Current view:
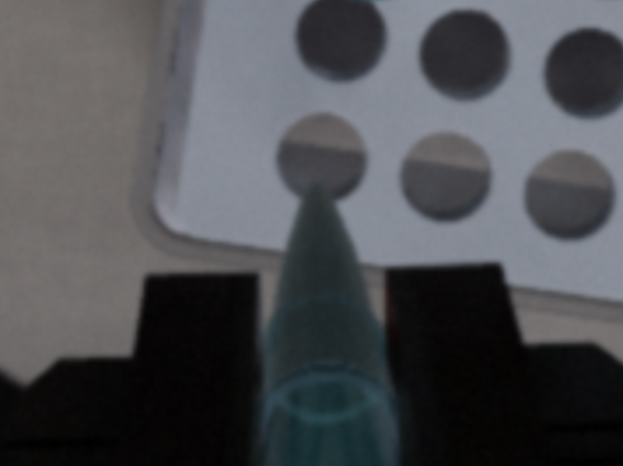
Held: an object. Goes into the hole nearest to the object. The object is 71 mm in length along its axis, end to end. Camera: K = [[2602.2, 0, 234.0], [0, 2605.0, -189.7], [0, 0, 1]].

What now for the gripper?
Shift the object 1.8 mm toward the top of the picture. Then slide it straight in.
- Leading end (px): (316, 189)
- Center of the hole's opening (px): (322, 157)
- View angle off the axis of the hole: 12°
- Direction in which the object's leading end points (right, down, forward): [0.02, -0.06, 1.00]
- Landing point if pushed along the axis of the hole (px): (315, 178)
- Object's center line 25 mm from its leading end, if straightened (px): (325, 264)
